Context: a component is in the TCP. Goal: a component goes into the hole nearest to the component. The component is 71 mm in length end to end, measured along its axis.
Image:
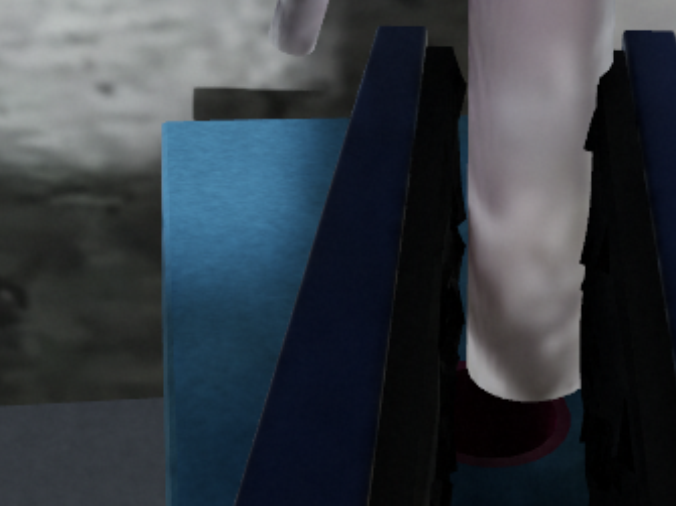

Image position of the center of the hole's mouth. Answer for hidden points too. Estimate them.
(487, 412)

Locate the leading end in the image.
(531, 362)

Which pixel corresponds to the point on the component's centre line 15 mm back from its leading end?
(536, 202)

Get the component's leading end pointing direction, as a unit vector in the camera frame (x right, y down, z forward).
[0.02, 0.91, 0.40]

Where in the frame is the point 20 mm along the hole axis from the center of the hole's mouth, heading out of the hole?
(513, 202)

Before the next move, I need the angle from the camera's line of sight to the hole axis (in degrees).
50.4°

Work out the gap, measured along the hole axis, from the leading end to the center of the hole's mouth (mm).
5.4 mm

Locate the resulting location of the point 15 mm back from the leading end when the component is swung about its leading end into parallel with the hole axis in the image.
(553, 201)

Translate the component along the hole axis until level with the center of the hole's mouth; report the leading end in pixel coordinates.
(523, 416)

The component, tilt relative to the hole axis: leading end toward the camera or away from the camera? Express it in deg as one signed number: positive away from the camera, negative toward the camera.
1.4

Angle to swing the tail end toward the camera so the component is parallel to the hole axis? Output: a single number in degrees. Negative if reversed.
-1.4

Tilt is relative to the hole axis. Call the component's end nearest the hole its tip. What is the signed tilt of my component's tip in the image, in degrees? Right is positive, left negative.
5.0°

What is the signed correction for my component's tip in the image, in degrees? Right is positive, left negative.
-5.0°

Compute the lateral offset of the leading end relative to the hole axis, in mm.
3.0 mm
